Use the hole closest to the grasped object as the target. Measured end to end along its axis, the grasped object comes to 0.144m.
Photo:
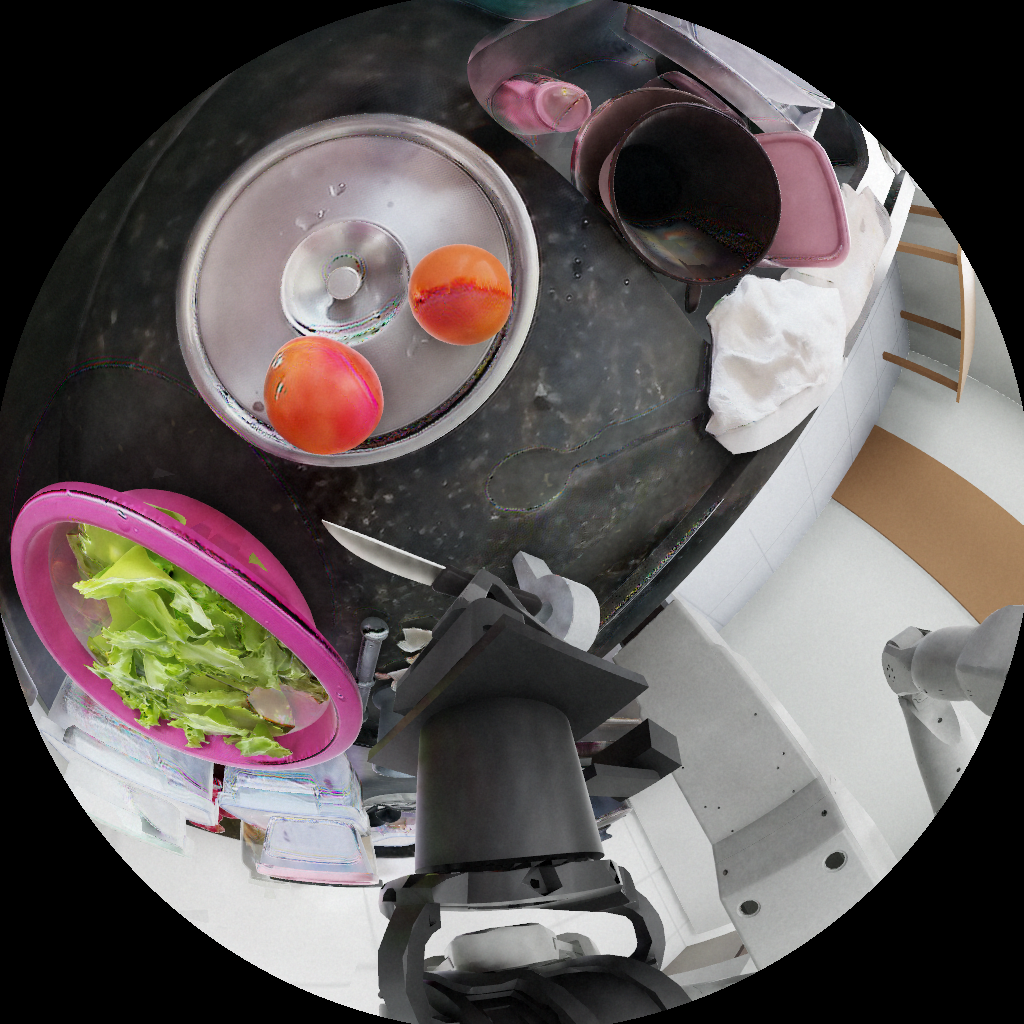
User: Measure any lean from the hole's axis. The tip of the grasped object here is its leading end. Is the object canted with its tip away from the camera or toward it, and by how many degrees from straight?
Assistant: Tip away from the camera, 4°

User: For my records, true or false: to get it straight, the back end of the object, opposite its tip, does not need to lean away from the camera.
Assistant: False
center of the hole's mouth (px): (541, 615)
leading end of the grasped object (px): (537, 610)
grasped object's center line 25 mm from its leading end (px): (508, 600)
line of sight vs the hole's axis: 50°
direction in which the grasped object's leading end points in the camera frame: [0.74, 0.39, 0.54]
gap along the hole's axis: 0.54 cm
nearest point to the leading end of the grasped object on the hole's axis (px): (535, 613)
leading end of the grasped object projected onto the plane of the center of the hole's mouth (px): (543, 611)
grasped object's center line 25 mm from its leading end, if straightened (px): (507, 600)
